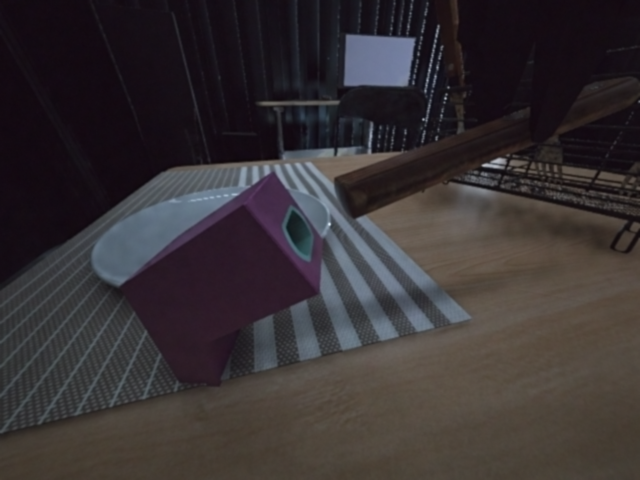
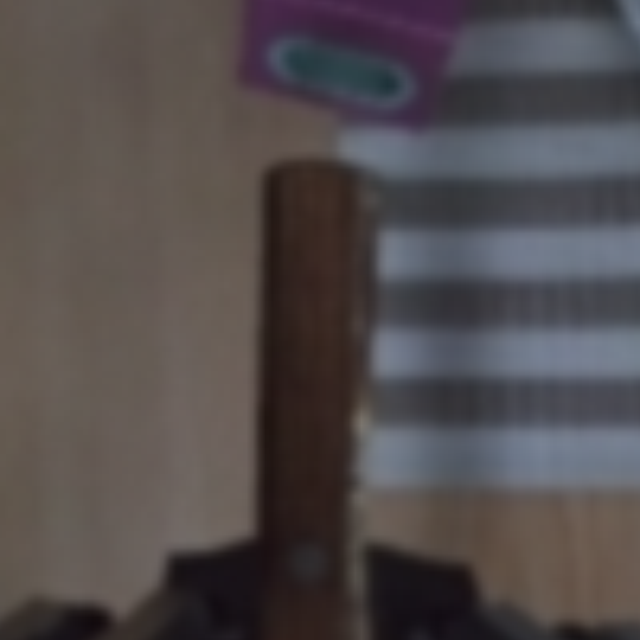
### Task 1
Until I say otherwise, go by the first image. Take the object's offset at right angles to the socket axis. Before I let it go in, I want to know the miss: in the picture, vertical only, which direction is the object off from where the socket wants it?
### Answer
Up
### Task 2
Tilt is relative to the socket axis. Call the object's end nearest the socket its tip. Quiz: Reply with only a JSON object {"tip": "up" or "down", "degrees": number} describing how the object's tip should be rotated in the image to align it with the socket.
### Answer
{"tip": "down", "degrees": 9}
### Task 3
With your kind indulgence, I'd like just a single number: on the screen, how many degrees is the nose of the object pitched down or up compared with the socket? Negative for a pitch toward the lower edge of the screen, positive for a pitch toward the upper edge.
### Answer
+9°
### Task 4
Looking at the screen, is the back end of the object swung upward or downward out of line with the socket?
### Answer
downward
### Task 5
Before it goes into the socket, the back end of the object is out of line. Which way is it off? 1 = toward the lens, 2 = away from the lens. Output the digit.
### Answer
2
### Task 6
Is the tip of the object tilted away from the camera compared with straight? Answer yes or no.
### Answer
no
